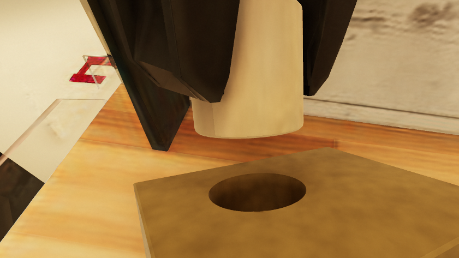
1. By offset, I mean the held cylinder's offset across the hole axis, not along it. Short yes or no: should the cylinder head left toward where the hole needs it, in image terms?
No
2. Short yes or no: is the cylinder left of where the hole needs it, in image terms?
Yes
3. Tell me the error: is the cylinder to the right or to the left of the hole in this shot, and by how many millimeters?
To the left, 1 millimeter
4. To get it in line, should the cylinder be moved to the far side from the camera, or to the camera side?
To the far side from the camera, 7 mm.
